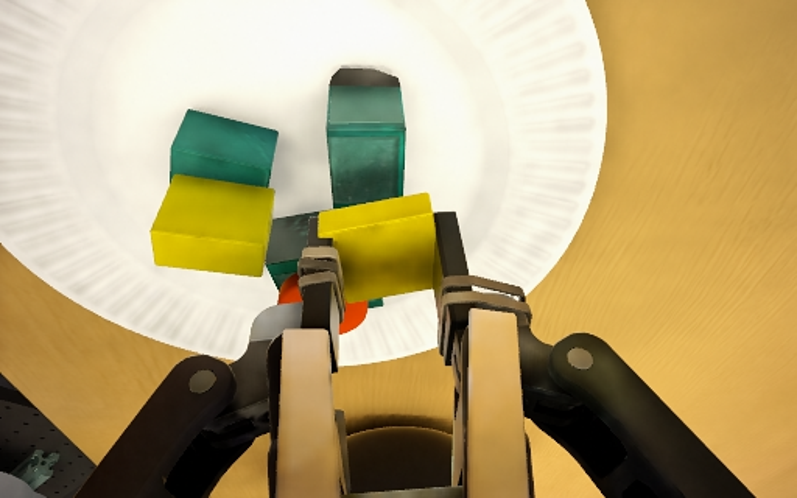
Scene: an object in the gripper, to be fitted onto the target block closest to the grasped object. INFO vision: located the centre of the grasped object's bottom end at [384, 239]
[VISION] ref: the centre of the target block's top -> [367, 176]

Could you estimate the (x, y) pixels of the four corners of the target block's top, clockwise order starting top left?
[325, 129], [406, 127], [403, 215], [333, 217]

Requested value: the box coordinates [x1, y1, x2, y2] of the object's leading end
[318, 190, 442, 281]

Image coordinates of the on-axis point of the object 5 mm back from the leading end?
[385, 251]

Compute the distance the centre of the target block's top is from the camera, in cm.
16.3 cm

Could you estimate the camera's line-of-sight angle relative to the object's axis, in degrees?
46°

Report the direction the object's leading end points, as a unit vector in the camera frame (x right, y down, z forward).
[-0.08, -0.72, 0.69]

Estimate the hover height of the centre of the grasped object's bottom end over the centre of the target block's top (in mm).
24.5 mm

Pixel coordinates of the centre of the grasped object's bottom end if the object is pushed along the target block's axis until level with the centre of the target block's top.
[381, 187]

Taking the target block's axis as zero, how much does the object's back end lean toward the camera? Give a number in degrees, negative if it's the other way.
-1

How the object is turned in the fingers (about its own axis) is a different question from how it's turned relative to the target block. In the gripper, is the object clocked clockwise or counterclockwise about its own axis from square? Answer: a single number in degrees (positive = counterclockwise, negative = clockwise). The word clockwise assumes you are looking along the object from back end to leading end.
10

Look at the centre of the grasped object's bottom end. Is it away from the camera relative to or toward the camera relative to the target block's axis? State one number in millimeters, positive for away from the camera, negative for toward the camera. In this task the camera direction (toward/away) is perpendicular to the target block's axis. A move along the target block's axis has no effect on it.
5.0

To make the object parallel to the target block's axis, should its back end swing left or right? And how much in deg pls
left, 1°

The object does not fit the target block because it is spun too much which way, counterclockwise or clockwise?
counterclockwise

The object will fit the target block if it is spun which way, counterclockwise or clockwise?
clockwise
